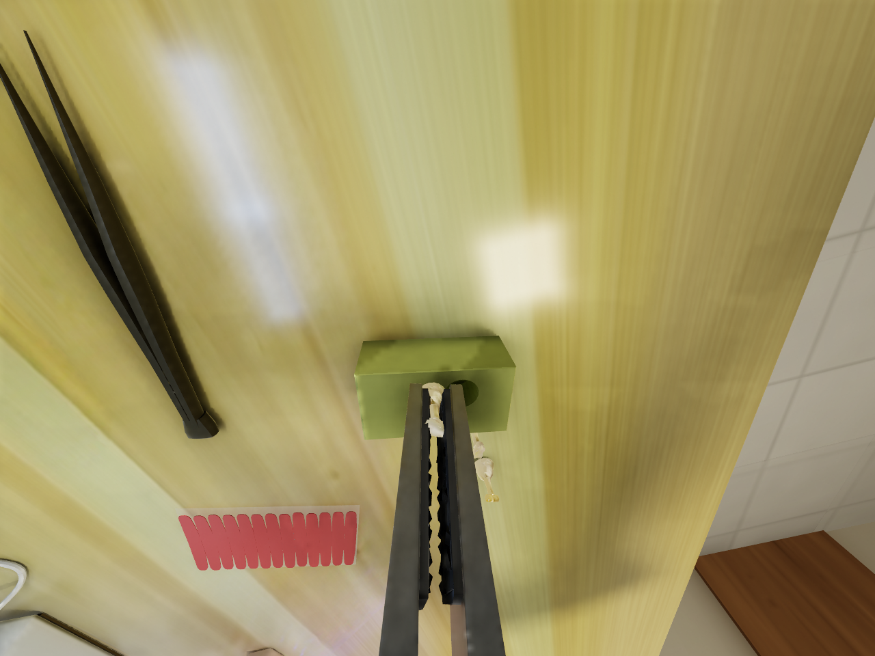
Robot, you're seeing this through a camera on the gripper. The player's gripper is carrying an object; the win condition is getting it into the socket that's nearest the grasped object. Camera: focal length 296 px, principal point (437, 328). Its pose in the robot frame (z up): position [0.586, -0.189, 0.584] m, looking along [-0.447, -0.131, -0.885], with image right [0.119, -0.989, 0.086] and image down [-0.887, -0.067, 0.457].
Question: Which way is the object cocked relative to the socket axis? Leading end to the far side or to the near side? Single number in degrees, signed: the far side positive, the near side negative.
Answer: 16
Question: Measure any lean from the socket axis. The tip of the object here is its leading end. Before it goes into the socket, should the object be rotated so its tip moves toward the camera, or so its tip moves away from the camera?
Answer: It should be rotated so its tip moves toward the camera.
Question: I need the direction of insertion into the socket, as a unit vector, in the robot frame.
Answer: [0.00, 0.00, -1.00]
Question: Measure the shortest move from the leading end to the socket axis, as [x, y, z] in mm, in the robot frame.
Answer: [-1.2, -12.2, 0.0]
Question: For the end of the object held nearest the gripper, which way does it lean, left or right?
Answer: right
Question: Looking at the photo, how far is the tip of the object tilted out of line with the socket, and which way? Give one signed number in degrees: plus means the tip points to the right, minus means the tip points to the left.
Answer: -2°
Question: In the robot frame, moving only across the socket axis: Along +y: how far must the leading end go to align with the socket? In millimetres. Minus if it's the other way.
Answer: -12
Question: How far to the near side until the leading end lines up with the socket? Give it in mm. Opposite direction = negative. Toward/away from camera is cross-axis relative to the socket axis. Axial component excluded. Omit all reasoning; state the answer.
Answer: -4
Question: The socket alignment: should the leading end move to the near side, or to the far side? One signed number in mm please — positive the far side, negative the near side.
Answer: 4
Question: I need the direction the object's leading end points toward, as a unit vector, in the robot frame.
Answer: [-0.28, -0.04, -0.96]
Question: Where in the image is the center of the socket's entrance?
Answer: (461, 393)
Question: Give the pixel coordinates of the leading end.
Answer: (432, 397)
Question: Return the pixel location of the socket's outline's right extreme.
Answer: (478, 390)
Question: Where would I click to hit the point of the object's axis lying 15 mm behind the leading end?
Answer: (434, 416)
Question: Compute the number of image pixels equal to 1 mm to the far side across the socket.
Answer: 2.0
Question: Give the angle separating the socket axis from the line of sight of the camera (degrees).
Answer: 41
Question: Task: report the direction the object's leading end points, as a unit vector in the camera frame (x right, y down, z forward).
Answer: [-0.07, -0.19, 0.98]
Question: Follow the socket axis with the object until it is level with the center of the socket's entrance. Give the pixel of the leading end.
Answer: (431, 390)
